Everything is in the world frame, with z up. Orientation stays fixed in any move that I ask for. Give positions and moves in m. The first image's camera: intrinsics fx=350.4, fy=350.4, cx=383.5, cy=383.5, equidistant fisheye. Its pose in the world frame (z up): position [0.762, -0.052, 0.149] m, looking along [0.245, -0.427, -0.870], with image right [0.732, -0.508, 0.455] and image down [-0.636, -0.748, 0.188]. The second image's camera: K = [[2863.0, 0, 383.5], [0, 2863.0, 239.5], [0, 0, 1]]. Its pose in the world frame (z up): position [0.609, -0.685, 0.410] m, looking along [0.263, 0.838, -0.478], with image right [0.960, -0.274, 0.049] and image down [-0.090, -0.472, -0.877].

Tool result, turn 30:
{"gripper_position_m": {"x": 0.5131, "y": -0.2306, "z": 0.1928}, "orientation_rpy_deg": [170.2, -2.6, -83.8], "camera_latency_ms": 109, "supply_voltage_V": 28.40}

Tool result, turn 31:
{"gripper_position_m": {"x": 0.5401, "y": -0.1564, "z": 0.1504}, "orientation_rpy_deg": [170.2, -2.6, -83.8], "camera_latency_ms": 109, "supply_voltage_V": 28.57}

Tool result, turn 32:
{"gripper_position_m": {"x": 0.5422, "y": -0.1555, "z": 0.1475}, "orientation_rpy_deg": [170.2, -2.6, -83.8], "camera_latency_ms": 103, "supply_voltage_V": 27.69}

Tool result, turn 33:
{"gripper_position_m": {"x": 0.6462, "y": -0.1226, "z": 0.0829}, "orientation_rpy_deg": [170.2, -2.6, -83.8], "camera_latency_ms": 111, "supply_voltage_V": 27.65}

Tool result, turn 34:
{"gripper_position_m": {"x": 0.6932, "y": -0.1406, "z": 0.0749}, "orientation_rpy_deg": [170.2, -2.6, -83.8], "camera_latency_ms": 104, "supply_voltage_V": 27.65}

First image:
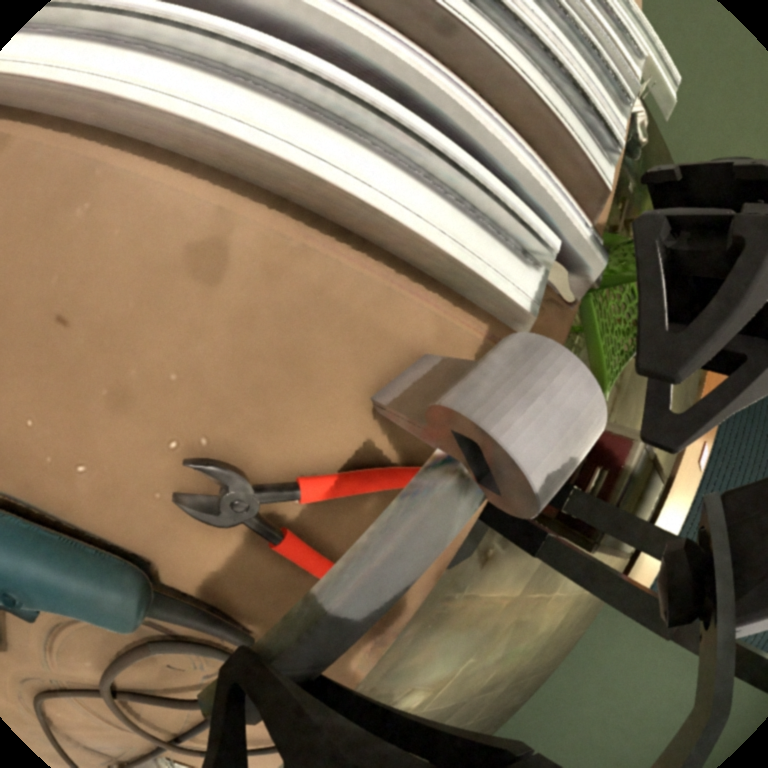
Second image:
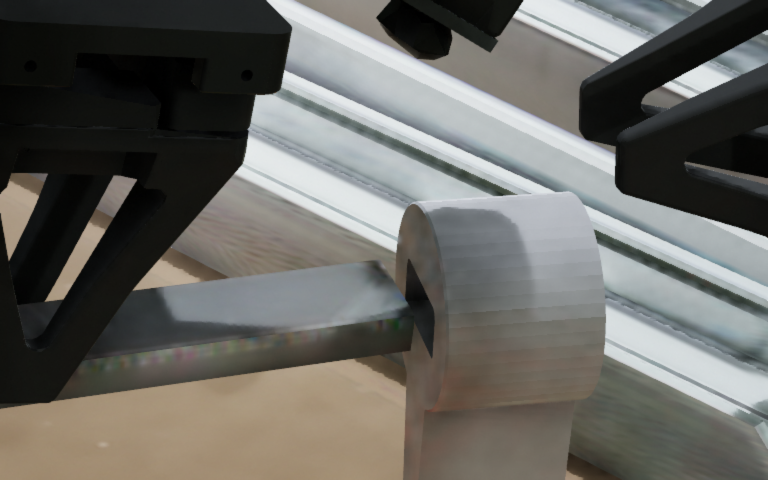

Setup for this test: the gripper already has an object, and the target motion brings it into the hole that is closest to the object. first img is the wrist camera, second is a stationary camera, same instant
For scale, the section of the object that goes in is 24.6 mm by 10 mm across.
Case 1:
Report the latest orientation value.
[170.2, -2.6, -83.8]
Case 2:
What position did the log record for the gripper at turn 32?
{"x": 0.5422, "y": -0.1555, "z": 0.1475}
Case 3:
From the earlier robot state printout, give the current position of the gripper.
{"x": 0.6932, "y": -0.1406, "z": 0.0749}
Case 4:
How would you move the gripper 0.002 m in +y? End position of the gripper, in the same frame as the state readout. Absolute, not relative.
{"x": 0.6932, "y": -0.1386, "z": 0.0749}
